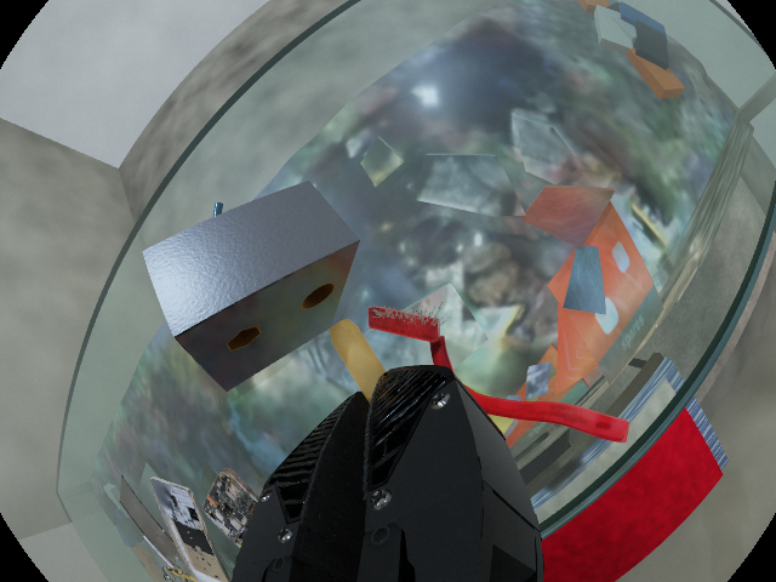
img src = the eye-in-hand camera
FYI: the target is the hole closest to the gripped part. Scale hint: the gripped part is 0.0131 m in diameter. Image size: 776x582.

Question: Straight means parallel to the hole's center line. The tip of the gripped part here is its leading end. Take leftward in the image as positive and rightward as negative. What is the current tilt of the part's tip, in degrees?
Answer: -6°
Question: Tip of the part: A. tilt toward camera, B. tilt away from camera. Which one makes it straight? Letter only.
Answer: A
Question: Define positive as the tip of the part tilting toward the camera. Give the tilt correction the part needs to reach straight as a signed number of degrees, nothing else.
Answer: 5
